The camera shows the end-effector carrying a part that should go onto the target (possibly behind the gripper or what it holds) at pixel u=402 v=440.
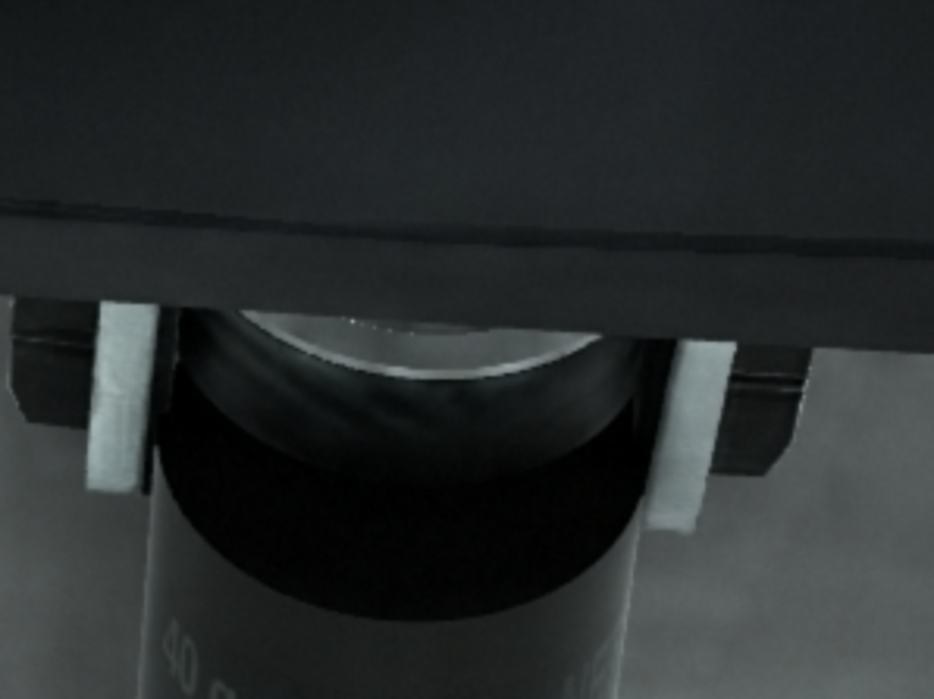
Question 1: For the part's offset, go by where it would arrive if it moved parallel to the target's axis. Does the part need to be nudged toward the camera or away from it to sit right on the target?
Toward it
